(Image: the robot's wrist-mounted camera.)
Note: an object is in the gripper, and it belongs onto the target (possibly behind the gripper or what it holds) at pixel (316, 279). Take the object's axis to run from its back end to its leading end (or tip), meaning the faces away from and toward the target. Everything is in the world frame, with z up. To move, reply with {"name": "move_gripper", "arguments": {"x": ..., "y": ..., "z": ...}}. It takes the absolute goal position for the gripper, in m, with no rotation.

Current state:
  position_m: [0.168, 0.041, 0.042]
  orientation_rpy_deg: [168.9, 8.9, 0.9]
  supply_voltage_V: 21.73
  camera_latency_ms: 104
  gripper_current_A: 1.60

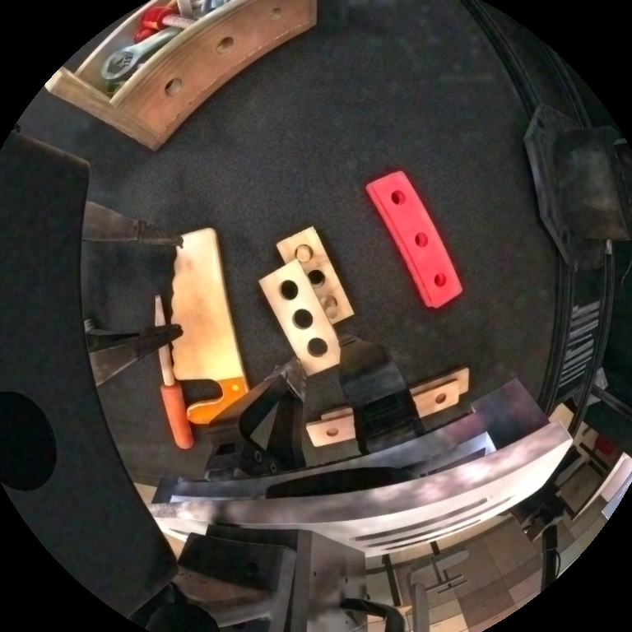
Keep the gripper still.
{"name": "move_gripper", "arguments": {"x": 0.168, "y": 0.041, "z": 0.042}}

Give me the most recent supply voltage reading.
21.73 V
